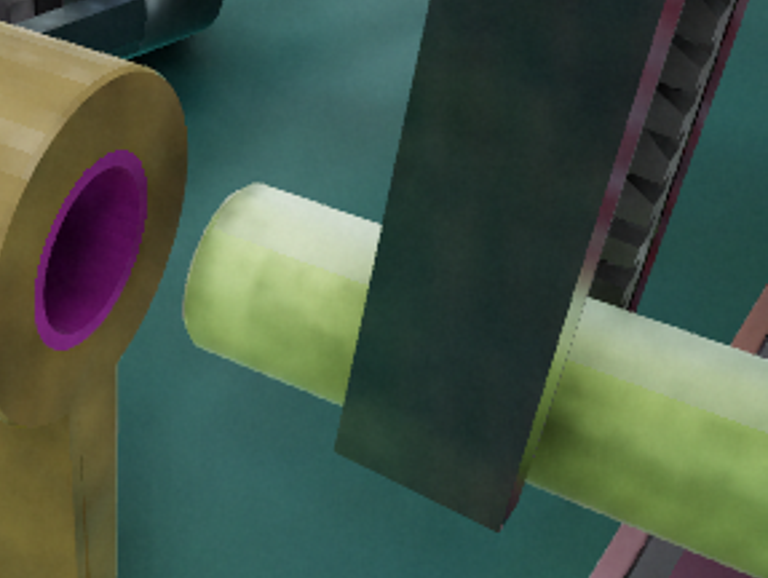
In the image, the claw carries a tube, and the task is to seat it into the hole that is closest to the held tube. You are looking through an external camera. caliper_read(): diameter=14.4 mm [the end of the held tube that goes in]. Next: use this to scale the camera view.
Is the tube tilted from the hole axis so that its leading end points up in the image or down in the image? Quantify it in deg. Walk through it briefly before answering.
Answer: Leading end at [218, 261]
30 mm back along its center line: [590, 402]
If it were straight, that would be at [590, 400]
The difference has a component of 1.9 px down in the image
At about 13.66 px/mm, that's 1.9 / 13.66 = 0.1 mm
Its tail end leans asin(0.1 / 30) = 0° that way
Final answer: 0°
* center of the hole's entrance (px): [92, 251]
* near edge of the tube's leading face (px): [188, 248]
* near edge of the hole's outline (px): [55, 237]
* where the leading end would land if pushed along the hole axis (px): [112, 221]
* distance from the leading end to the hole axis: 3.4 mm
